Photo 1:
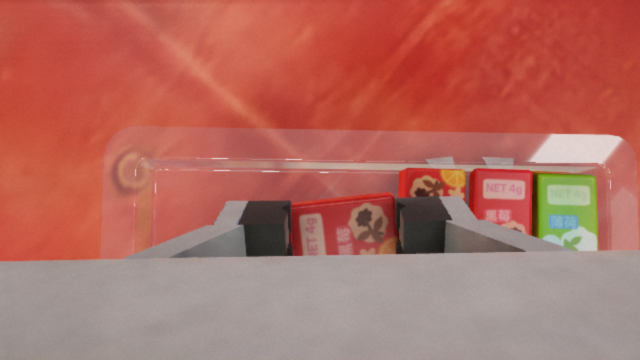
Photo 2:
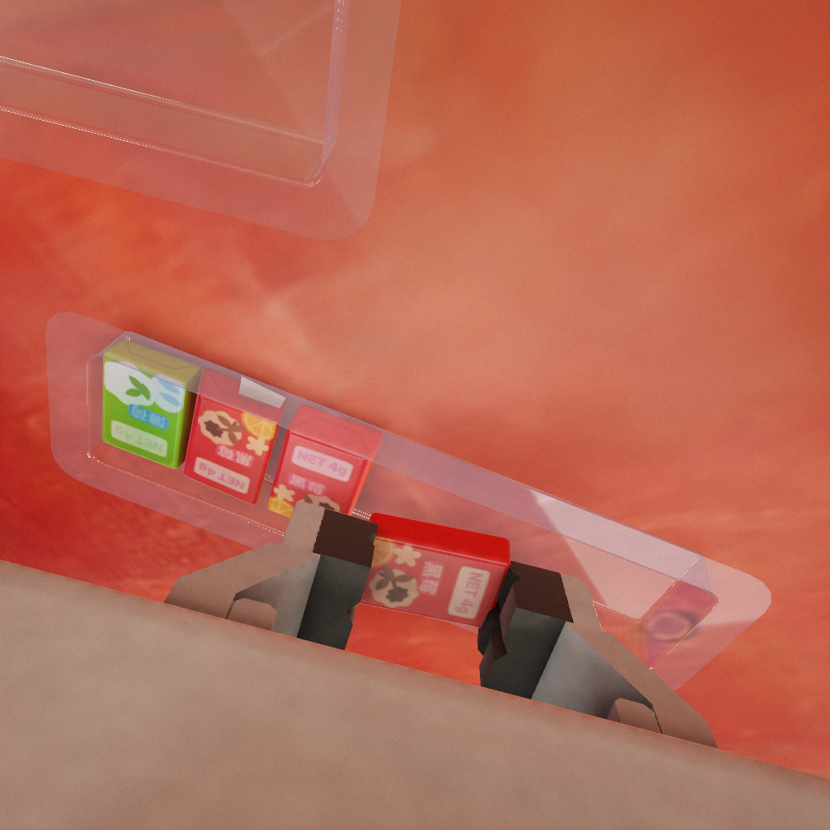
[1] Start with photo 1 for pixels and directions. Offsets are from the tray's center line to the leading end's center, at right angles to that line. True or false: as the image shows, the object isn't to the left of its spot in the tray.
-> False
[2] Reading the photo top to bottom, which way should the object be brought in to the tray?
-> Toward the top
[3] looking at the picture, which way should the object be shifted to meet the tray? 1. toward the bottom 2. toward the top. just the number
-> 2
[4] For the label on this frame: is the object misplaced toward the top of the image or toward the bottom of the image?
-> Bottom
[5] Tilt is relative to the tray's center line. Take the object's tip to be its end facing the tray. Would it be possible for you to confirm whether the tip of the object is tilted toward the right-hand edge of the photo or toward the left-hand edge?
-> It is tilted toward the right-hand edge.
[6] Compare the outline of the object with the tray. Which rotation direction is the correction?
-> Clockwise
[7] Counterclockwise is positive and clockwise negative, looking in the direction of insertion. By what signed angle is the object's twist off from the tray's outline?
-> +8°
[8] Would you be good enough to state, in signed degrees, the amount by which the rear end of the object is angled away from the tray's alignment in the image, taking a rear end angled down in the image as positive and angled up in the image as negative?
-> +11°
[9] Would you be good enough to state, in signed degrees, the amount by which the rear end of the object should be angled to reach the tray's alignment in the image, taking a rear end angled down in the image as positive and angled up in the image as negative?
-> -11°
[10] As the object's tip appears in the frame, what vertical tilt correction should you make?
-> Tip tilted down
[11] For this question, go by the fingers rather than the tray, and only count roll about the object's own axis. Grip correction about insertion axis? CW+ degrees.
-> +5°
